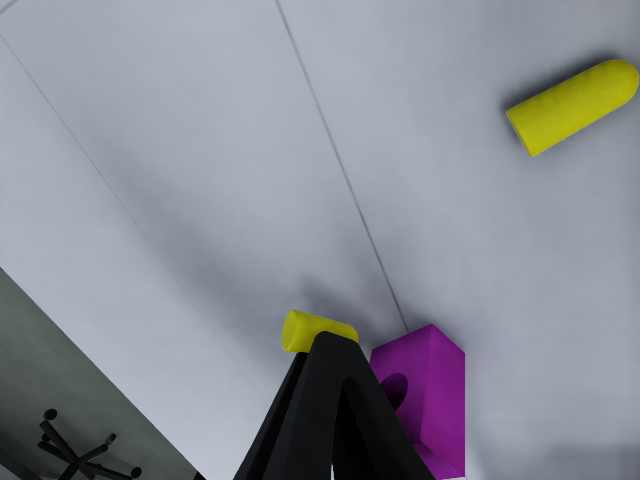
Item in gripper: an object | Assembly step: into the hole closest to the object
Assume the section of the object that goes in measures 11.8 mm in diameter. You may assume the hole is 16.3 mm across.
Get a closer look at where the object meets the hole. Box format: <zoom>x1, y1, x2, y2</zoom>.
<zoom>240, 240, 480, 480</zoom>
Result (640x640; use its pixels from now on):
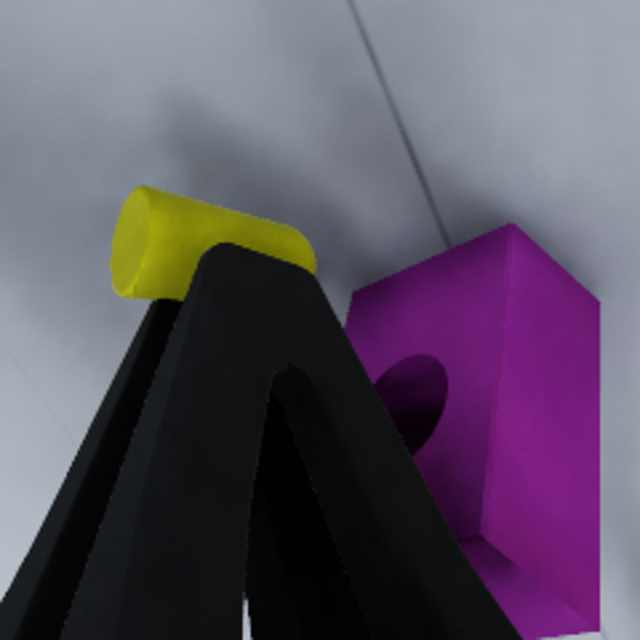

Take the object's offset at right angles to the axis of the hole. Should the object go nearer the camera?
Yes

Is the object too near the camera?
No

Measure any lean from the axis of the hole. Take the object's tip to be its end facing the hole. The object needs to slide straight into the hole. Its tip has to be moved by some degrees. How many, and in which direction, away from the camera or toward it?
6 degrees, toward the camera.

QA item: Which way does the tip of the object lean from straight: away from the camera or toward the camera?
The tip leans 6° away from the camera.

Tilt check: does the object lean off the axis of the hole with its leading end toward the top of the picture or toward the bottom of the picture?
Up

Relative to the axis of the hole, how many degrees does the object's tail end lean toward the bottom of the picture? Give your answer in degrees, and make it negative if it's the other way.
26
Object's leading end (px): (310, 272)
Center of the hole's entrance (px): (399, 410)
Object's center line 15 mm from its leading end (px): (202, 253)
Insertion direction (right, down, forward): [0.73, 0.65, 0.22]

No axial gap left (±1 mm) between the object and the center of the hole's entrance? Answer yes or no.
No
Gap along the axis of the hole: 21.2 mm
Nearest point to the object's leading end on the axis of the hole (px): (282, 314)
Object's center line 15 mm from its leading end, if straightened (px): (224, 200)
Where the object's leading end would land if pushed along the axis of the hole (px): (424, 368)
